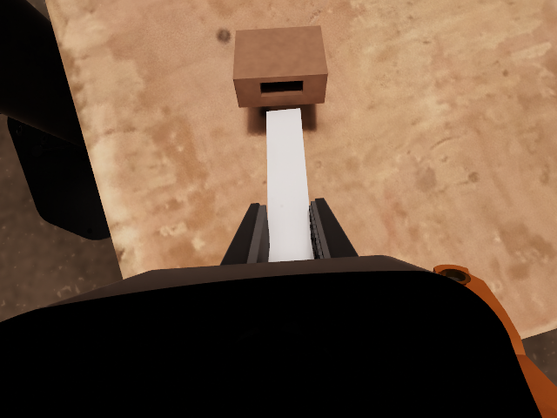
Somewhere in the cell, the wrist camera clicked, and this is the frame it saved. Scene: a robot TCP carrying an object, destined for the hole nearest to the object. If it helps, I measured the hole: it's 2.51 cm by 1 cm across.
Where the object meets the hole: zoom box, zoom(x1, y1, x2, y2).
zoom(170, 20, 380, 230)
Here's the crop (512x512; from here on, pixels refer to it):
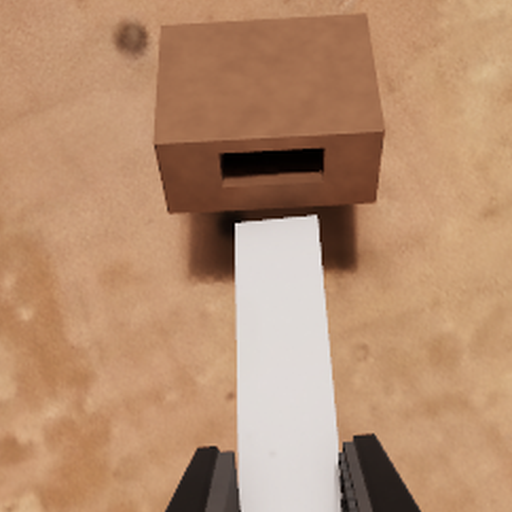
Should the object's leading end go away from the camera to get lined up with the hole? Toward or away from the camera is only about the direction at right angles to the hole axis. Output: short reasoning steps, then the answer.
Leading end at (276,228), hole at (272,168)
Gap along the axis ≈ 4.5 mm
Pushed straight in, it lands at (276,215)
Its miss has a component of 47.5 px away from the camera
Scale that way ≈ 3.17 px/mm
Offset = 47.5 / 3.17 = 15.0 mm
Final answer: No
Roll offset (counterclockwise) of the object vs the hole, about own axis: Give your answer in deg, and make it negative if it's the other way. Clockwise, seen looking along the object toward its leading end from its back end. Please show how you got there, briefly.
Across its leading end, its midline runs from (236,232) to (317,224)
Matched to the hole, that would run from (236,230) to (317,225)
So it's rolled about 3° counterclockwise
Final answer: 3
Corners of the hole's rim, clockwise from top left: (218,153), (324,147), (323,181), (222,187)
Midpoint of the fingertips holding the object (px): (289,497)
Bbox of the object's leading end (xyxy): [235, 215, 318, 240]
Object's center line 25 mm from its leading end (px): (280,303)
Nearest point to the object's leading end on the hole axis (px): (273,181)
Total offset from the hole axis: 15.0 mm
